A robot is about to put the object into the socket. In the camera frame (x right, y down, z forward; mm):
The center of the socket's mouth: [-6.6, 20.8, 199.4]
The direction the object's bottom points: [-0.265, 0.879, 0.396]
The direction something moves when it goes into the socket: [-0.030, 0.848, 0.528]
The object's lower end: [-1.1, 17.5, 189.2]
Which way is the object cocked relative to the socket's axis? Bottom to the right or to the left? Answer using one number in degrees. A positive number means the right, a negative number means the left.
-14

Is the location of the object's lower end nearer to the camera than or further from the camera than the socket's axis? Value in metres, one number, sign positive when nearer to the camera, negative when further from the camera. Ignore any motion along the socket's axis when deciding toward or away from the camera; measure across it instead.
+0.007

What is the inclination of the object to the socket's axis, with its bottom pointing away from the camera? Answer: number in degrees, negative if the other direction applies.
-8

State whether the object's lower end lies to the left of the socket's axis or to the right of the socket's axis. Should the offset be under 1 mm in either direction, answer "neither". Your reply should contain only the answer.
Right
